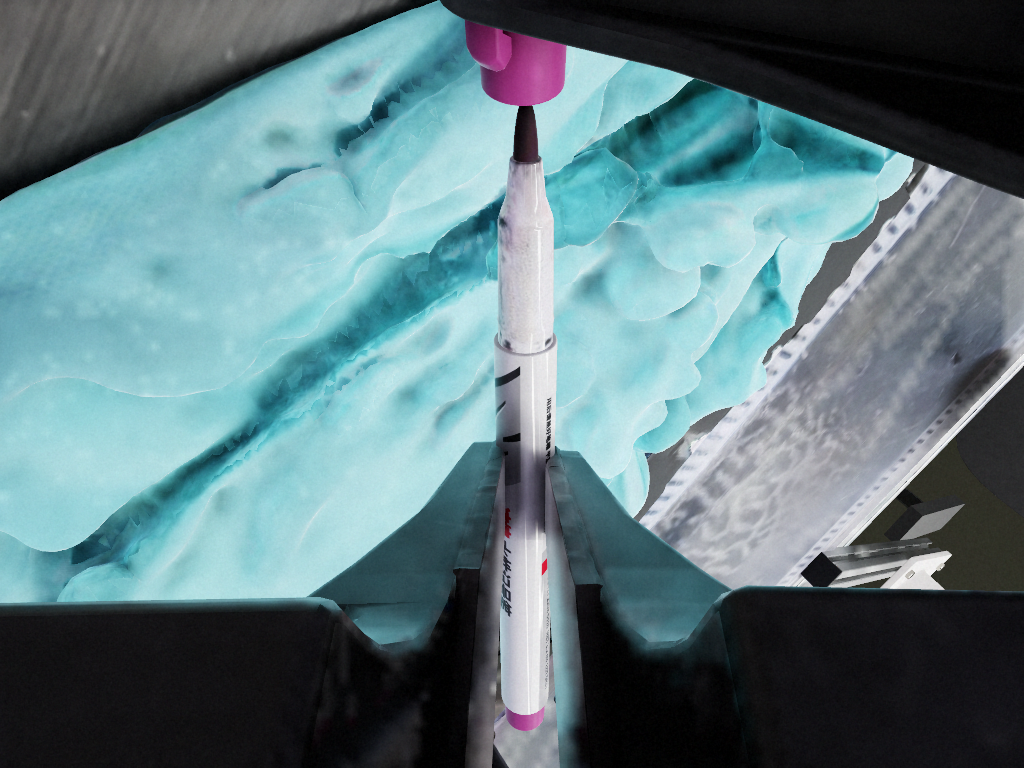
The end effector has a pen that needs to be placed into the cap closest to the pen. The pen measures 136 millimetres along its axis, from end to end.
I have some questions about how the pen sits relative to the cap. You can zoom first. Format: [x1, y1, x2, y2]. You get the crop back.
[380, 10, 700, 330]
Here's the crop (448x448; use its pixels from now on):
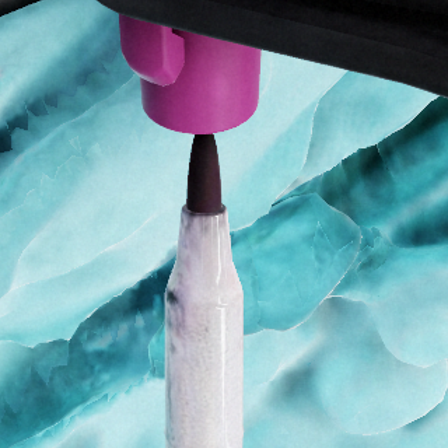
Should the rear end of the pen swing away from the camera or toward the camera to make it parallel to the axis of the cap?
away
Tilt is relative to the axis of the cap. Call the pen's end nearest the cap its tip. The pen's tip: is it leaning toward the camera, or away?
away
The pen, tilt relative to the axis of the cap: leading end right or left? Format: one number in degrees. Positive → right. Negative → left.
0
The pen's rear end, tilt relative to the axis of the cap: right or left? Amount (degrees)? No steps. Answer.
0°
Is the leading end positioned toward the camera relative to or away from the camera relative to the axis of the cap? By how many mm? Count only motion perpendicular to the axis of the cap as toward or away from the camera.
0.1 mm toward
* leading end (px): (204, 130)
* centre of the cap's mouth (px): (200, 103)
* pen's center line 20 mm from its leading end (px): (203, 325)
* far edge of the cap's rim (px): (200, 77)
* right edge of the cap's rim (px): (249, 102)
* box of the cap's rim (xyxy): [151, 77, 249, 130]
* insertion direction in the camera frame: [-0.01, -0.63, -0.77]
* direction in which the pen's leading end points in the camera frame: [-0.01, -0.82, -0.57]
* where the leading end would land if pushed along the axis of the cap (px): (204, 103)
